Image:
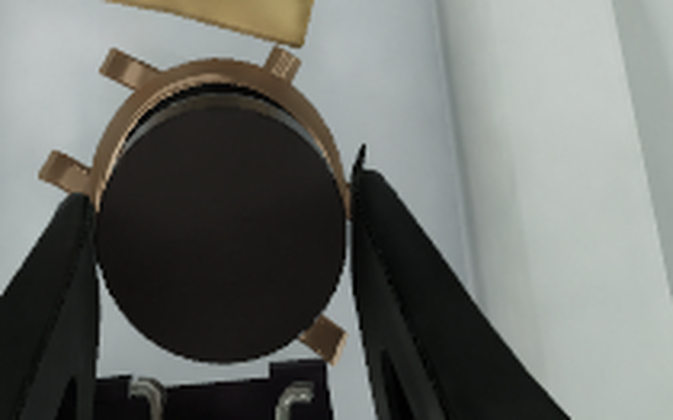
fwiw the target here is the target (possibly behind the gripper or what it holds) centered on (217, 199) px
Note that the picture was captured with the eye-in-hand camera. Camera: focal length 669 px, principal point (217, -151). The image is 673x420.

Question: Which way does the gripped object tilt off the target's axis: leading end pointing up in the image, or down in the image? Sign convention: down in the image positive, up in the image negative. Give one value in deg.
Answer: -14.3
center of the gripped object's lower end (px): (221, 210)
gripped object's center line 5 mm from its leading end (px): (221, 228)
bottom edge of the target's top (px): (217, 349)
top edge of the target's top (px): (217, 65)
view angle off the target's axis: 10.9°
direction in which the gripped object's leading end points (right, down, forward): [0.01, 0.04, 1.00]

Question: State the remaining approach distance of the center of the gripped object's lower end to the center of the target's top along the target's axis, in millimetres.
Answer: Can't tell exactly from nearly end-on: about 0 to 9 mm. A look from the side would settle it.
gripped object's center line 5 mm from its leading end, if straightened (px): (222, 218)
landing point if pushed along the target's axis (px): (221, 200)
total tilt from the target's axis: 14.3°
